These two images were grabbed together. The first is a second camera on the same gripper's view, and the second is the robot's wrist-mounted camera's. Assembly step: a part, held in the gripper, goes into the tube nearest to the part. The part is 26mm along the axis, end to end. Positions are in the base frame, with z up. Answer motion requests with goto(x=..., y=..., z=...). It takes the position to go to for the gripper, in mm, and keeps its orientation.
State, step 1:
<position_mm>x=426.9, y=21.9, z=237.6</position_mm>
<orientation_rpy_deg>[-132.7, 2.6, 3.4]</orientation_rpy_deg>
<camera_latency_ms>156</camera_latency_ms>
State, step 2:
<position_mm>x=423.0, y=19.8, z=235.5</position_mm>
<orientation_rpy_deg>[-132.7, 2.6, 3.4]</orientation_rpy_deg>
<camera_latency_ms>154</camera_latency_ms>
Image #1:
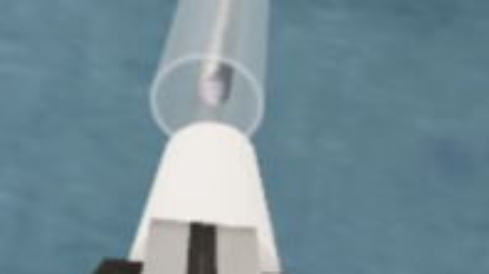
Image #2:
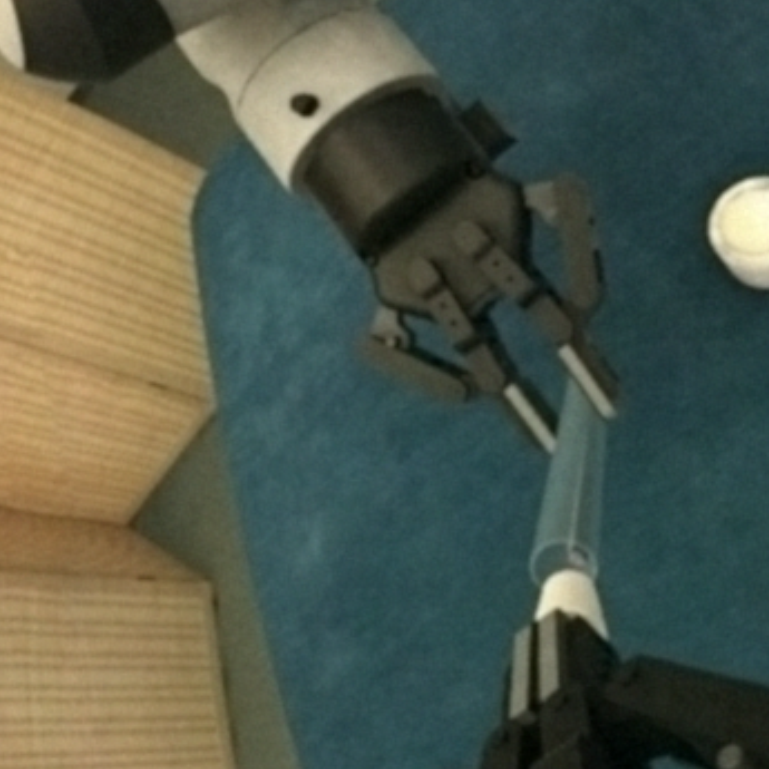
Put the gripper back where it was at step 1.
goto(x=426.9, y=21.9, z=237.6)
